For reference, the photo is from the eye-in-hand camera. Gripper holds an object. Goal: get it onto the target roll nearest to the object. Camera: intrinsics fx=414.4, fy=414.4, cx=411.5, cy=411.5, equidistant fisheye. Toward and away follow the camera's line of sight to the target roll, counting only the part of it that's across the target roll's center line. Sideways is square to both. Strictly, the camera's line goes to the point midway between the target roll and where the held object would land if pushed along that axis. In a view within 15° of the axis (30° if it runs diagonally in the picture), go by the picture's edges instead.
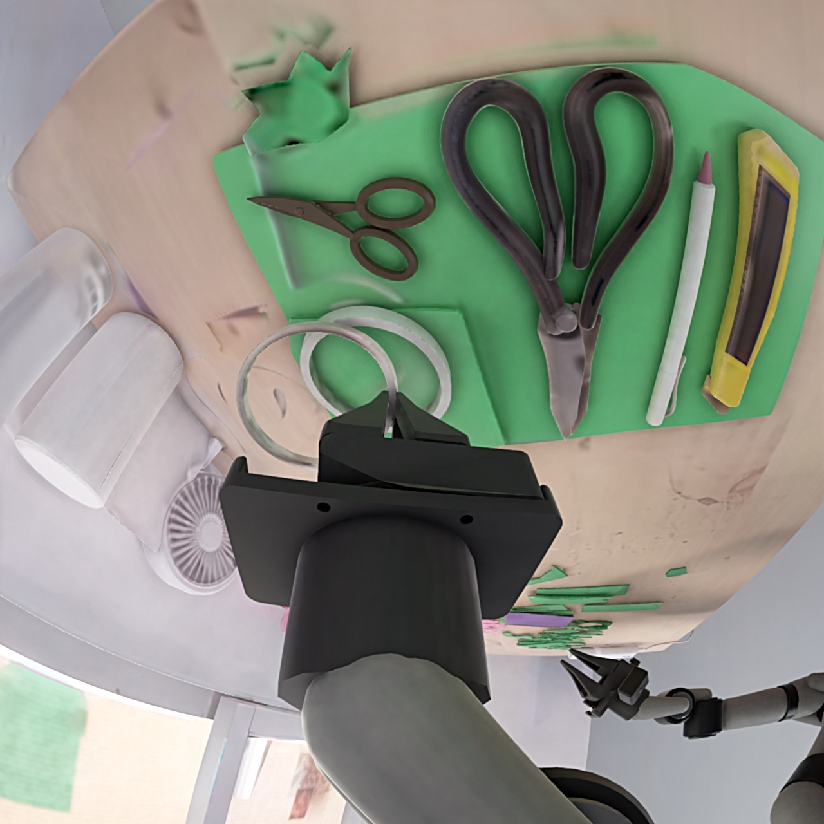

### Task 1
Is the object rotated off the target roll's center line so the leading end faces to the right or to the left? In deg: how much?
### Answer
1° left

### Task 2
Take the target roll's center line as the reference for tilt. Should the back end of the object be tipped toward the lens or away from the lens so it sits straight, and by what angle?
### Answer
Away from the lens, 26°

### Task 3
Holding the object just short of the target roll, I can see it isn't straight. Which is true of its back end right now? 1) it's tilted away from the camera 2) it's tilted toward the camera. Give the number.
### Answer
2
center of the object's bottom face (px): (316, 394)
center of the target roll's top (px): (374, 382)
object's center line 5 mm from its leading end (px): (314, 398)
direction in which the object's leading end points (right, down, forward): [-0.02, -0.42, 0.91]
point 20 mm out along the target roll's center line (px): (364, 409)
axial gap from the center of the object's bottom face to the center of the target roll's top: 0.0183 m
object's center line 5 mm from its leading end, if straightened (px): (313, 401)
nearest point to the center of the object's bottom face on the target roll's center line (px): (365, 407)
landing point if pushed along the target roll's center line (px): (327, 371)
